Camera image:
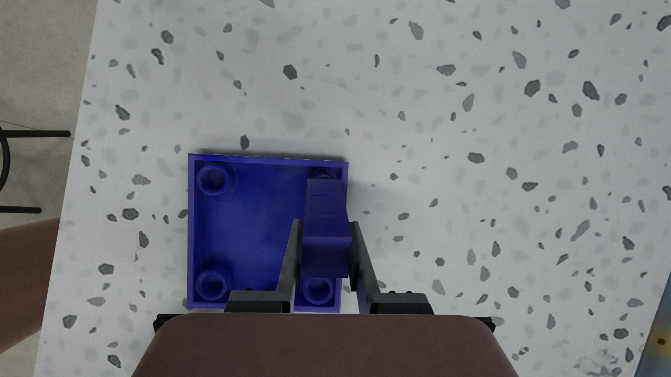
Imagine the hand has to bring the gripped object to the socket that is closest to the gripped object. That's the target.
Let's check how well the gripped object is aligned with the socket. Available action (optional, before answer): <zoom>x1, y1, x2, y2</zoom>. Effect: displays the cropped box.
<zoom>260, 140, 360, 240</zoom>
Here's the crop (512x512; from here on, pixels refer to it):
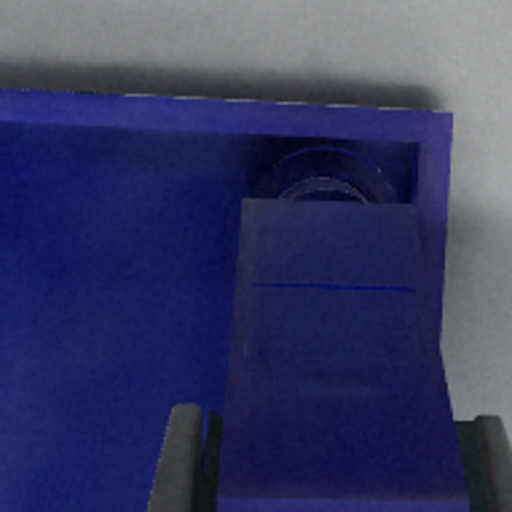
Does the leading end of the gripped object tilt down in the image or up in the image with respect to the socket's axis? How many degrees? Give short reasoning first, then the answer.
Leading end at [321, 226]
50 mm back along its center line: [326, 338]
If it were straight, that would be at [316, 252]
The difference has a component of 87.7 px down in the image
At about 6.1 px/mm, that's 87.7 / 6.1 = 14.4 mm
Its rear end leans asin(14.4 / 50) = 17° that way, so its leading end points up in the image
So: Up, 17°
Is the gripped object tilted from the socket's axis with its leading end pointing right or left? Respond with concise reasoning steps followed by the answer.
Leading end at [321, 226]
50 mm back along its center line: [326, 338]
If it were straight, that would be at [316, 252]
The difference has a component of 9.1 px right
At about 6.15 px/mm, that's 9.1 / 6.15 = 1.5 mm
Its rear end leans asin(1.5 / 50) = 2° that way, so its leading end points left
So: Left
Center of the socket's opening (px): [323, 231]
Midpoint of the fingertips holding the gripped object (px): [334, 481]
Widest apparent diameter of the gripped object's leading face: 107 px
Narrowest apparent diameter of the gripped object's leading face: 99 px
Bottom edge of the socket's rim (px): [323, 293]
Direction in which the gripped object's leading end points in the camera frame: [-0.05, -0.38, 0.92]
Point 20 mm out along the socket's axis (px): [321, 240]
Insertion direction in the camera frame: [-0.02, -0.10, 0.99]
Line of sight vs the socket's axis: 5°
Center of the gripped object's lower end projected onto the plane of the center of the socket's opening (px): [323, 220]
